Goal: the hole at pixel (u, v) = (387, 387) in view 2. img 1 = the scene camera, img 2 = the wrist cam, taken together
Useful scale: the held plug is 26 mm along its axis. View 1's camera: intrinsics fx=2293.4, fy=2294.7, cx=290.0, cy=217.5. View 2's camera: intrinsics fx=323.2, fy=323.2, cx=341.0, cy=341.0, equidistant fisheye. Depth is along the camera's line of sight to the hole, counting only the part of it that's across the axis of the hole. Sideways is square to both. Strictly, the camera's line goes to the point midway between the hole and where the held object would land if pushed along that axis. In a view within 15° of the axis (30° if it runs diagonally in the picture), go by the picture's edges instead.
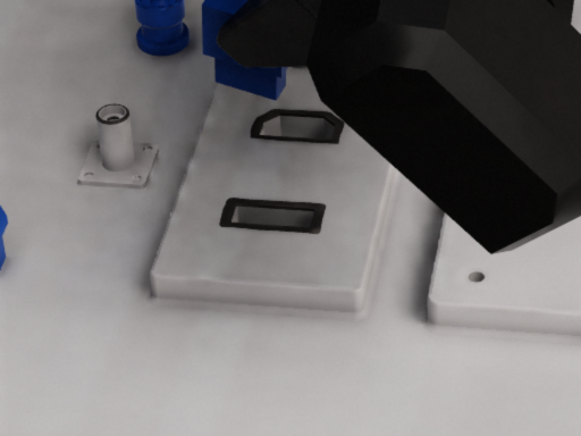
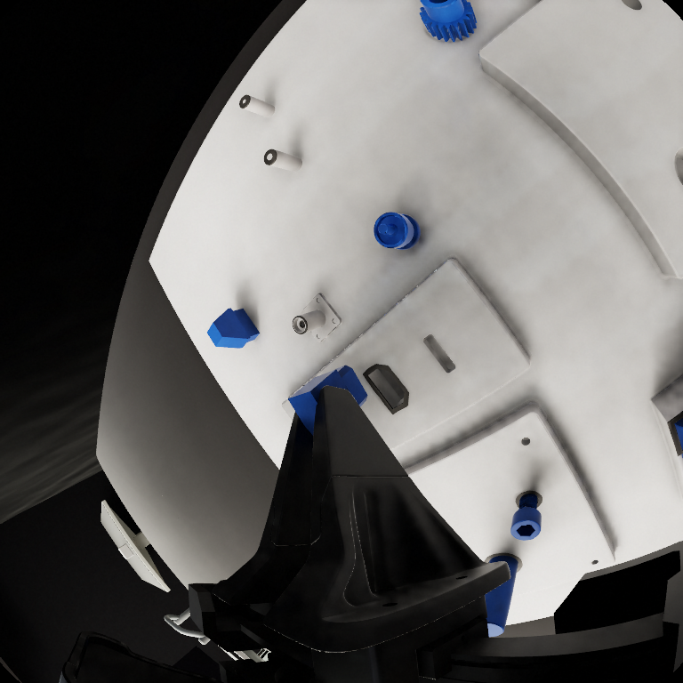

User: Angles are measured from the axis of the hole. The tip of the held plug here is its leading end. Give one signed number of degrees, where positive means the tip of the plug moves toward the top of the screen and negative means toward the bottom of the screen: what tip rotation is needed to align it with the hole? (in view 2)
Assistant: -4.3
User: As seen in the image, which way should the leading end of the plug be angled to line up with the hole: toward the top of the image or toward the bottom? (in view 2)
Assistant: bottom
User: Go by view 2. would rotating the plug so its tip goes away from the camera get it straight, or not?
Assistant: yes
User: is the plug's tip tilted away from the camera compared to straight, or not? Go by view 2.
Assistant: no
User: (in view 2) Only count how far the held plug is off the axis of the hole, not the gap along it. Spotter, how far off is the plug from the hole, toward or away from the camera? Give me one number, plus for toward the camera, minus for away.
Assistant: -2 mm
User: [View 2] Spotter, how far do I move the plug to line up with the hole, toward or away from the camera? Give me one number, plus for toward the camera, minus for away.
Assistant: +2 mm
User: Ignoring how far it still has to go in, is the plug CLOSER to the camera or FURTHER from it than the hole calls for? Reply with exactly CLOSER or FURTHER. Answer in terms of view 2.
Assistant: FURTHER
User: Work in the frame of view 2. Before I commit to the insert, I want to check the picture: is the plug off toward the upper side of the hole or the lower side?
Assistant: It's off toward the upper side in the picture.
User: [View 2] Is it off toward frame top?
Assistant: Yes
